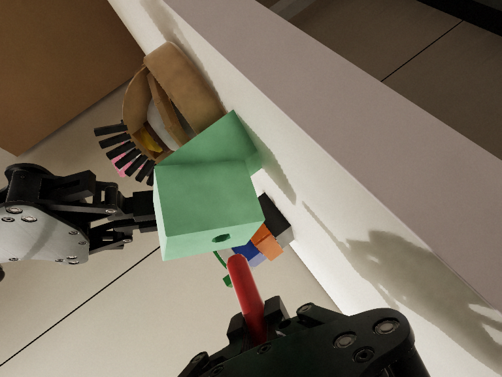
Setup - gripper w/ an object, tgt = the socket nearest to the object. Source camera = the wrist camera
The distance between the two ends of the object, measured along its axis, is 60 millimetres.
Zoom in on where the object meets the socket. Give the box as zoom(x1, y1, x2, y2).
zoom(180, 210, 310, 340)
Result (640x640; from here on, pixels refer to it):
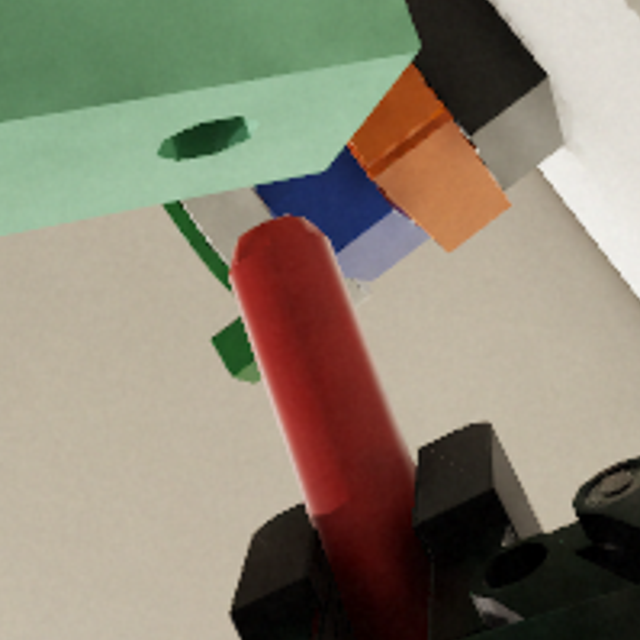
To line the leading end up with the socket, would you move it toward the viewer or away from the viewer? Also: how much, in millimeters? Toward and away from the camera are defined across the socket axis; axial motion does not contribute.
Away, 3 mm
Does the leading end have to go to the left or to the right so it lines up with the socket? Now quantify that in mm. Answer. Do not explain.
Left, 4 mm
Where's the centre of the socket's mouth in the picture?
[208, 139]
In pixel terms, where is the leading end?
[268, 230]
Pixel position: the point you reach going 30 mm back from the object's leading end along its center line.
[376, 530]
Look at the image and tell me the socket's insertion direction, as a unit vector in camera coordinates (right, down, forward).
[-0.29, -0.85, 0.44]
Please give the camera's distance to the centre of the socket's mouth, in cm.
15.1 cm
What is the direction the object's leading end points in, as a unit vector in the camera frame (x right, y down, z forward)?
[-0.36, -0.80, 0.48]
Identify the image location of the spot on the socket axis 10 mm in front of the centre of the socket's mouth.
[231, 228]
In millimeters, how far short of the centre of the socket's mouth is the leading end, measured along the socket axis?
12 mm
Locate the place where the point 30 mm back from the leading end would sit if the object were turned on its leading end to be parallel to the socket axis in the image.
[354, 541]
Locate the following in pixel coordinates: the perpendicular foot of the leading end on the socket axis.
[236, 247]
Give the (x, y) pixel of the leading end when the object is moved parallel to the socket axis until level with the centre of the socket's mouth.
[238, 121]
